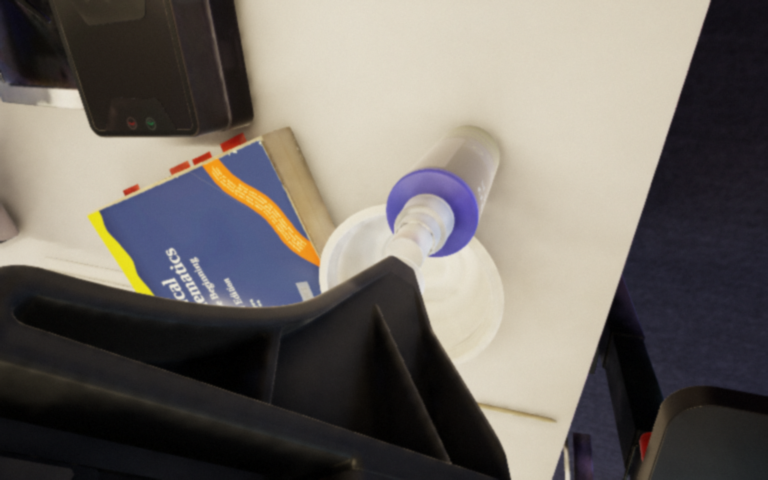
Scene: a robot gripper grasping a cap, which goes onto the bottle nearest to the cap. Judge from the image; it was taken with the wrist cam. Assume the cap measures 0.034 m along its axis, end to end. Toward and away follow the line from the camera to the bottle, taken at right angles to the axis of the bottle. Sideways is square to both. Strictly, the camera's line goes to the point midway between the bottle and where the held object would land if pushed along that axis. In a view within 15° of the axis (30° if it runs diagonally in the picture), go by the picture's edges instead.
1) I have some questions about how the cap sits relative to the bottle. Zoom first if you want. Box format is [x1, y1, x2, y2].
[360, 200, 460, 300]
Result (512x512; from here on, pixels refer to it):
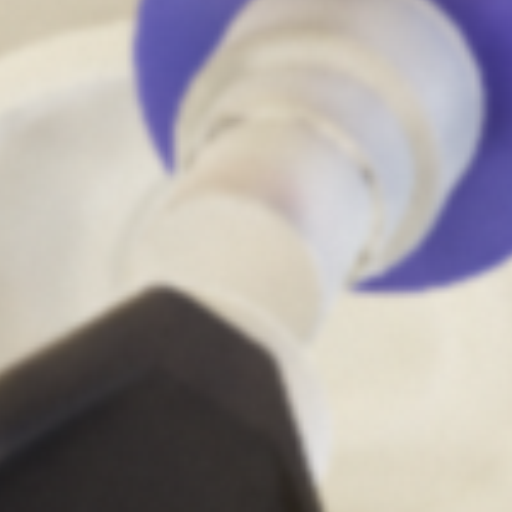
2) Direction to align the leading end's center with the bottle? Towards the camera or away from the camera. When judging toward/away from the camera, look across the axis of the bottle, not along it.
Away
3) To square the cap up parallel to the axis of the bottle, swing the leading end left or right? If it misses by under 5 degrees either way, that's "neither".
neither
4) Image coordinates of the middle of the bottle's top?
(226, 289)
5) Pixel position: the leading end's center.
(191, 411)
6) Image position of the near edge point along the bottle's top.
(273, 212)
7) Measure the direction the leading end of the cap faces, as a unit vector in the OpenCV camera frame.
[0.31, -0.41, 0.86]
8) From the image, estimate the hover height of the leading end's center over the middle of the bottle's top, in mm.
21.6 mm
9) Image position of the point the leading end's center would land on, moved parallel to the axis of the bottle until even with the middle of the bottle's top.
(264, 290)
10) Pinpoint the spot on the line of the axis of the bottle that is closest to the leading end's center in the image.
(149, 409)
